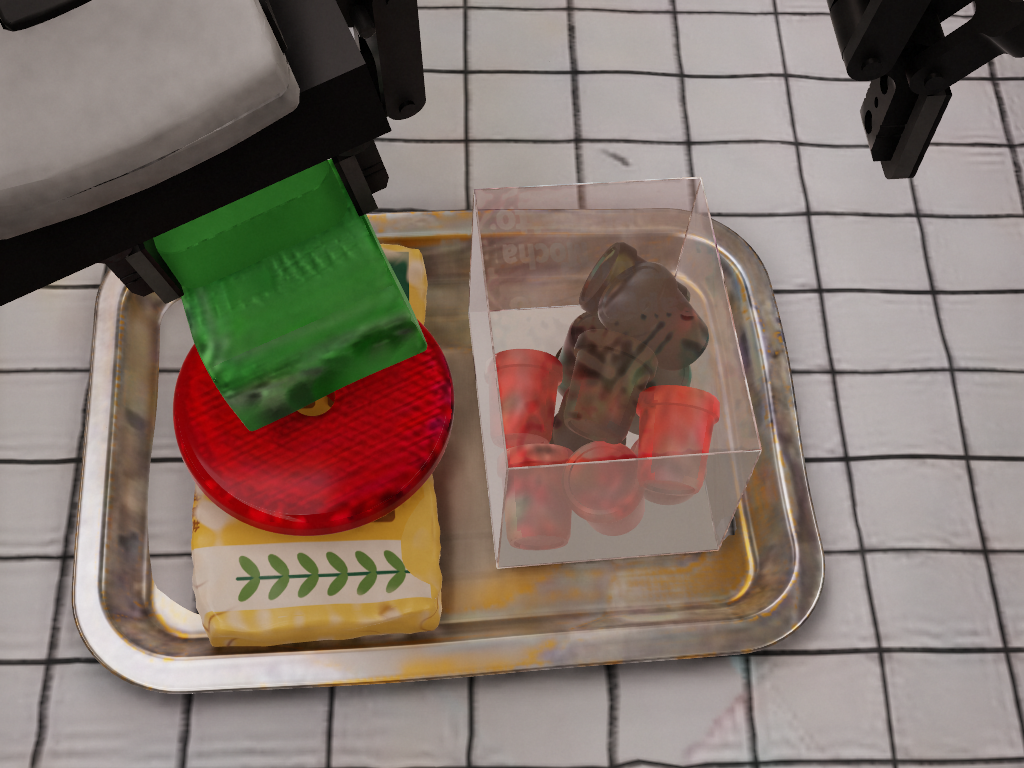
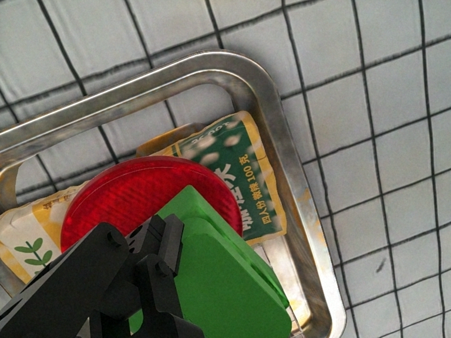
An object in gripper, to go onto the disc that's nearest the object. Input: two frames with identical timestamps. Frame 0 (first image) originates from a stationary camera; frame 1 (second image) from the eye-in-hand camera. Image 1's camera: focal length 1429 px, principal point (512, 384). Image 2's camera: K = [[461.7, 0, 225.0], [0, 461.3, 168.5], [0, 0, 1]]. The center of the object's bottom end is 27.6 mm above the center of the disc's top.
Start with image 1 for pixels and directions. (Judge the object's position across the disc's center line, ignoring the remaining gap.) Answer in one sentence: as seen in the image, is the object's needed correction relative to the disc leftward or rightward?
Its needed correction is leftward.
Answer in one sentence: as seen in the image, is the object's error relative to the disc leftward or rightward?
Its error is rightward.
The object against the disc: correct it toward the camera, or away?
toward the camera
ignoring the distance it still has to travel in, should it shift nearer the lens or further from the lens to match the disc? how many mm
nearer the lens, 12.8 mm
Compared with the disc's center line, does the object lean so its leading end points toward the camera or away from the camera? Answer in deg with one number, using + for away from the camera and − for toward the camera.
-5
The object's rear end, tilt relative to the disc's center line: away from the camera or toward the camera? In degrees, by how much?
5° away
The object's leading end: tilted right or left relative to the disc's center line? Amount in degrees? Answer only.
14° right
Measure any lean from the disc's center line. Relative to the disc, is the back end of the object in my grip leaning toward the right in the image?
No
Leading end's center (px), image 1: (312, 322)
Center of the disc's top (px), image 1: (311, 396)
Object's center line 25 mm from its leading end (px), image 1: (287, 278)
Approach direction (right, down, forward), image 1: [-0.05, 0.50, 0.86]
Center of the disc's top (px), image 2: (154, 244)
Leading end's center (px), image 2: (185, 270)
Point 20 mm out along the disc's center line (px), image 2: (157, 268)
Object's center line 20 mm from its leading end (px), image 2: (189, 289)
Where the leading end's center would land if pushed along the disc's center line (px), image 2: (178, 238)
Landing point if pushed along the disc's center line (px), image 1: (318, 364)
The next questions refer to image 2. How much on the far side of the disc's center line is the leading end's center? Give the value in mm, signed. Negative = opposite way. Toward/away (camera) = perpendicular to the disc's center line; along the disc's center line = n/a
-1.2
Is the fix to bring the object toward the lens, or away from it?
Away from the lens, 1.2 mm.
